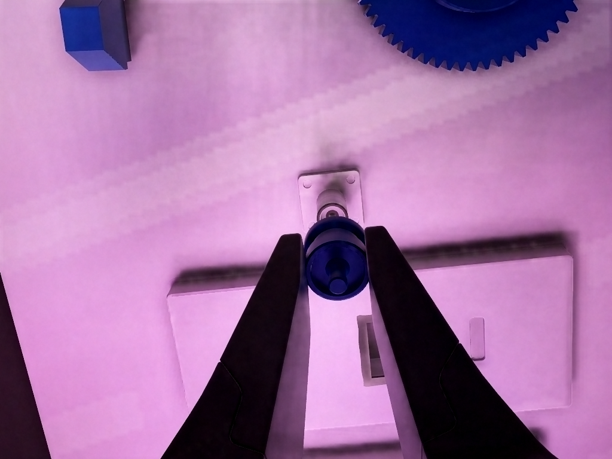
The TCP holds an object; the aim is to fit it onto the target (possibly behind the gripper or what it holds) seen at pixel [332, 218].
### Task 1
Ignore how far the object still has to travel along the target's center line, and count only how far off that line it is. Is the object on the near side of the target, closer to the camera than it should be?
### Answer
Yes
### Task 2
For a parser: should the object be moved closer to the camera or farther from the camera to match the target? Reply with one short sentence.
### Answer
It should be moved farther from the camera.
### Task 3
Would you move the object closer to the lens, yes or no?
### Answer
No
